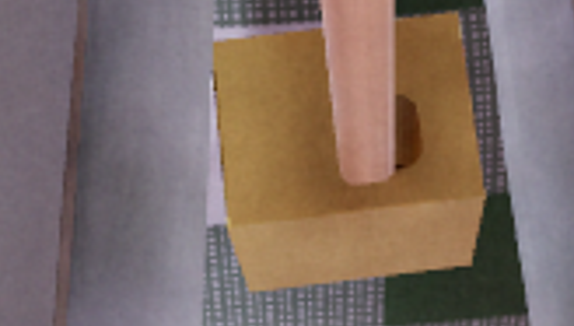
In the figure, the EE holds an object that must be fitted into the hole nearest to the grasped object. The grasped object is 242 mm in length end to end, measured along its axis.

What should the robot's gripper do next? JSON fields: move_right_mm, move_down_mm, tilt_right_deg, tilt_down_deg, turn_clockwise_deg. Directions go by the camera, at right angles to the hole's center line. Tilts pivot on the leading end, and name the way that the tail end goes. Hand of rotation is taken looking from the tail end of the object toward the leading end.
{"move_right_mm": 1.8, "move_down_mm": -3.7, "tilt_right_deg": 0, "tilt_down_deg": 0, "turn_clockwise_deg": 0}
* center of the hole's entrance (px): (381, 133)
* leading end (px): (365, 158)
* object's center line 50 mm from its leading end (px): (357, 15)
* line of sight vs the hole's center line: 15°
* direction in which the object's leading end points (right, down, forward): [0.02, 0.37, 0.93]
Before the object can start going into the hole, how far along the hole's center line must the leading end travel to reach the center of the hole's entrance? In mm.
Hard to tell when looking along the axis: about 0 to 22 mm. A side view would help.
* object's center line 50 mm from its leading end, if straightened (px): (360, 15)
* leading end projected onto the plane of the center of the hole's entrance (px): (365, 165)
